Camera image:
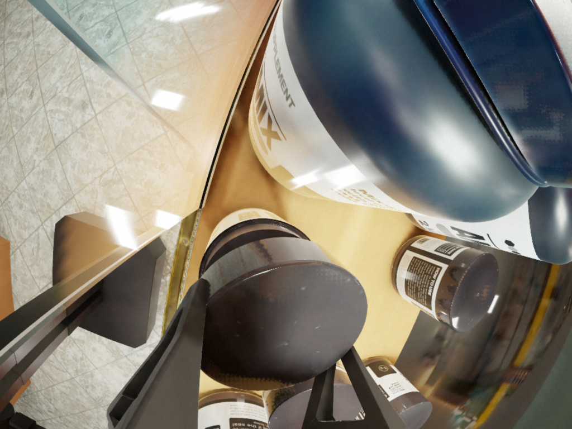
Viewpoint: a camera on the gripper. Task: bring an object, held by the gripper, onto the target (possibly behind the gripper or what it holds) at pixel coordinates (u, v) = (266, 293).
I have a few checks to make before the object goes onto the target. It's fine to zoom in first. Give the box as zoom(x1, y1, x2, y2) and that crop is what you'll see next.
zoom(190, 160, 410, 380)
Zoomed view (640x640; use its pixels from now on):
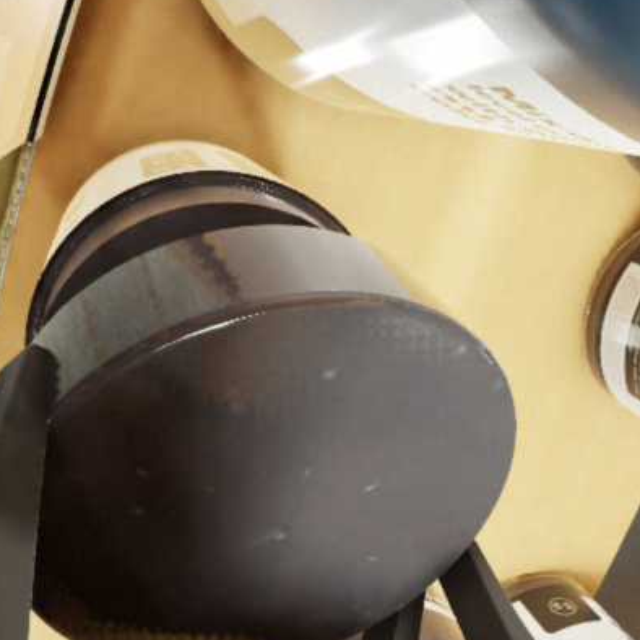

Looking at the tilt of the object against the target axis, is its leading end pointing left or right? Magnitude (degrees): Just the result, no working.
left, 1°

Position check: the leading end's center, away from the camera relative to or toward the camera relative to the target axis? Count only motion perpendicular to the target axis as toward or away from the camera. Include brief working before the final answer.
Leading end at (242, 440), target at (222, 387)
Gap along the axis ≈ 23.2 mm
Pushed straight on, it lands at (225, 392)
Its miss has a component of 4.9 px away from the camera
Scale that way ≈ 4.04 px/mm
Offset = 4.9 / 4.04 = 1.2 mm
Answer: away

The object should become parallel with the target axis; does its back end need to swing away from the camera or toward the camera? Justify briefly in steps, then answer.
Leading end at (242, 440)
20 mm back along its center line: (272, 513)
If it were straight, that would be at (263, 494)
The difference has a component of 22.8 px away from the camera
At about 4.68 px/mm, that's 22.8 / 4.68 = 4.9 mm
Its back end leans asin(4.9 / 20) = 14° that way, so its leading end points toward the camera
Answer: toward
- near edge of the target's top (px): (162, 211)
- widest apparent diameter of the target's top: 369 px
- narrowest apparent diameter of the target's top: 334 px
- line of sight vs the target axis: 25°
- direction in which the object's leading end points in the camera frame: [-0.29, -0.33, 0.90]
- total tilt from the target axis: 14°
